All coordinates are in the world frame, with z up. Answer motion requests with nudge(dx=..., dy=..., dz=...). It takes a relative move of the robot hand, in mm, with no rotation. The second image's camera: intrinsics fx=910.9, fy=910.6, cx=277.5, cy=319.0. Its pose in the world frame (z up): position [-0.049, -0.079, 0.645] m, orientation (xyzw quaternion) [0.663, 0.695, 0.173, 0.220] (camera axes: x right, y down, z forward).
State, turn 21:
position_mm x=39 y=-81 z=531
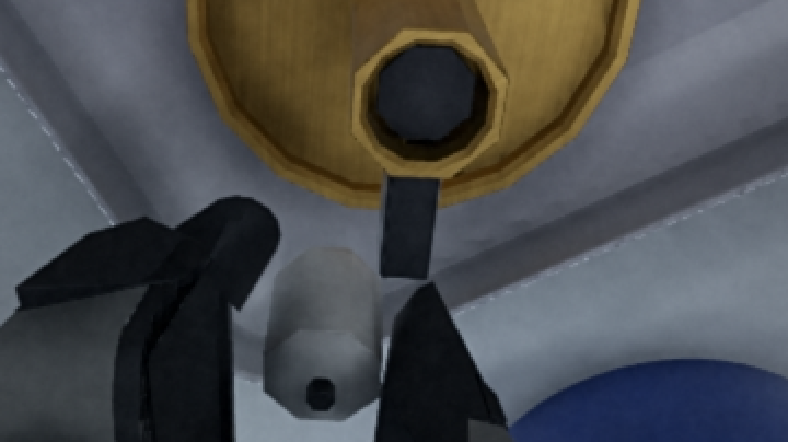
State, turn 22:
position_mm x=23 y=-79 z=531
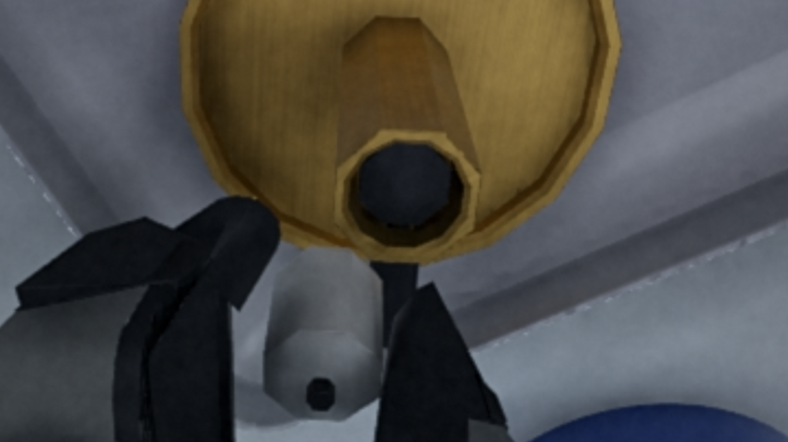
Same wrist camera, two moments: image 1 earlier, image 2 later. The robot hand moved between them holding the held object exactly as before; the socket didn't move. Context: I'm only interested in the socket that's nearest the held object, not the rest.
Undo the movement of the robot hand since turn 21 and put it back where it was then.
nudge(dx=16, dy=-2, dz=0)
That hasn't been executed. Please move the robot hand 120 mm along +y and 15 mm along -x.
nudge(dx=-15, dy=120, dz=0)
